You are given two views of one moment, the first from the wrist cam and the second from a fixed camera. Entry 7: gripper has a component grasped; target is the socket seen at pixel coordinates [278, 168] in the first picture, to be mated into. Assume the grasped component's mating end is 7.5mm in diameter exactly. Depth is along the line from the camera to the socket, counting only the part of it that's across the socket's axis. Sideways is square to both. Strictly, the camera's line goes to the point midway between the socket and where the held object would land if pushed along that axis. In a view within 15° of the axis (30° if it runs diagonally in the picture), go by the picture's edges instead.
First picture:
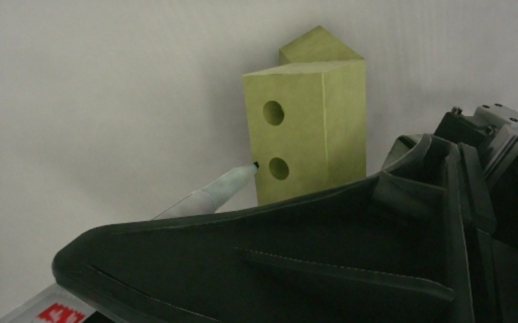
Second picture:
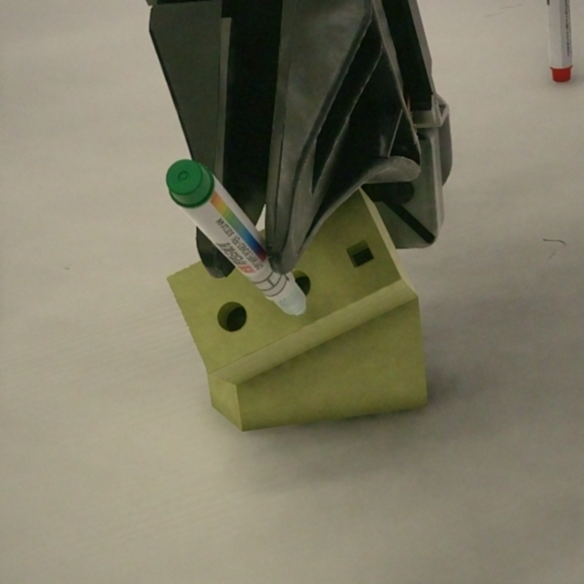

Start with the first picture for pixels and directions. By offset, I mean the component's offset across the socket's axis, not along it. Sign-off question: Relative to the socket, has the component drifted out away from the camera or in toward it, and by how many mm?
Out away from the camera, 6 mm
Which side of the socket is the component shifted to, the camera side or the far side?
The far side, 6 mm.
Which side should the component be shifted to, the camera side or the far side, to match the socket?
The camera side, 6 mm.
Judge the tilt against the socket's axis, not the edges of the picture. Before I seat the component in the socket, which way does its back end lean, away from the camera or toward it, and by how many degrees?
Toward the camera, by 3.3 degrees.
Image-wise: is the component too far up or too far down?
Too far up
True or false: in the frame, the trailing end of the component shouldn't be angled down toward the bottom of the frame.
True
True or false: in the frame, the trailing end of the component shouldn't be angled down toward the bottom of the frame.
True
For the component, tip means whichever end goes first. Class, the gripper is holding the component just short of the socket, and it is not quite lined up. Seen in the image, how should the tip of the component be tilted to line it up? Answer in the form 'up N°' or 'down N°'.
down 4.4°
